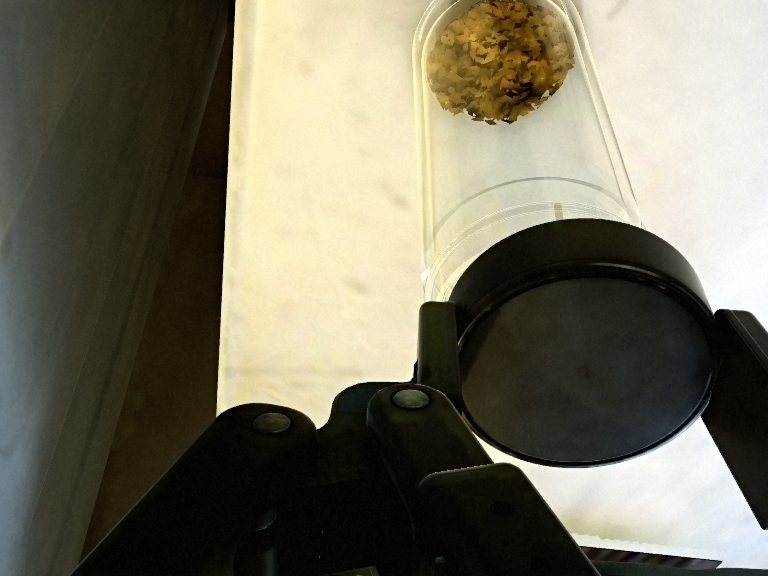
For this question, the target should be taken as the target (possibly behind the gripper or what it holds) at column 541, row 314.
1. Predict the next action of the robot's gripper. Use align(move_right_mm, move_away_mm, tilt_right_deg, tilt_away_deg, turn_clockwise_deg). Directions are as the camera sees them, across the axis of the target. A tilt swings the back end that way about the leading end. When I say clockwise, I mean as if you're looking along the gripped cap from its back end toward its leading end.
align(-5.6, 0.2, 0, 9, 0)
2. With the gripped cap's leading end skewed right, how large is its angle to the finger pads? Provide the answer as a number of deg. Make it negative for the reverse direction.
0
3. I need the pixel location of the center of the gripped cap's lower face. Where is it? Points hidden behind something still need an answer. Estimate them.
[572, 327]
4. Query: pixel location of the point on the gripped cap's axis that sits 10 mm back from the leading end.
[579, 360]
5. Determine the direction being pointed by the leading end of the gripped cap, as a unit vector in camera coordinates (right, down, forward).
[0.05, -0.59, 0.81]
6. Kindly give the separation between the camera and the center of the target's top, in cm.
18.0 cm
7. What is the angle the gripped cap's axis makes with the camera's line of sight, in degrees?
39°
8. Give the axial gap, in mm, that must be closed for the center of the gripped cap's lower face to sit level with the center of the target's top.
4.7 mm
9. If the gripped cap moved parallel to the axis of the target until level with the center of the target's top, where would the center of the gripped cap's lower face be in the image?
[569, 309]
